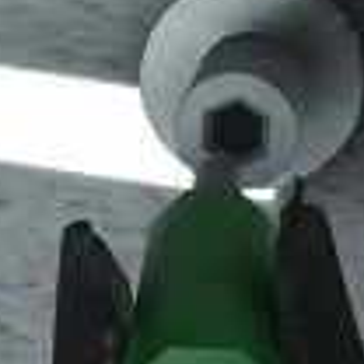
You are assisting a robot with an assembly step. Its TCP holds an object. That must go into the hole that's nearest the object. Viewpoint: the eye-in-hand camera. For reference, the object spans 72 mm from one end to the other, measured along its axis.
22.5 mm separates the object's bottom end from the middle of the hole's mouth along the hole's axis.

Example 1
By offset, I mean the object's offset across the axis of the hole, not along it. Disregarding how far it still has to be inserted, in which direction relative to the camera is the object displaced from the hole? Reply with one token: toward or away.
toward
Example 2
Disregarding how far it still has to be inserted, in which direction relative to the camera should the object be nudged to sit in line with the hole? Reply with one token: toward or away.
away
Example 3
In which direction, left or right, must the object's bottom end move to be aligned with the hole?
right
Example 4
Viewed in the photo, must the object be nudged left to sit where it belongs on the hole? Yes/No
No
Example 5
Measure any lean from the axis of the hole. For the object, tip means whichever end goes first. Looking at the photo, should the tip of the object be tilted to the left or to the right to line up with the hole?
To the right.
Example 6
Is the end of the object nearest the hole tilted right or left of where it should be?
left
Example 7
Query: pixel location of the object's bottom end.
(217, 163)
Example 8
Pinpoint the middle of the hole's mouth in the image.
(235, 132)
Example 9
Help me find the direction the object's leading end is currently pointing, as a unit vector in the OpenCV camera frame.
[0.08, -0.27, 0.96]
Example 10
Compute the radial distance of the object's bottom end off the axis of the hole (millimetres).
2
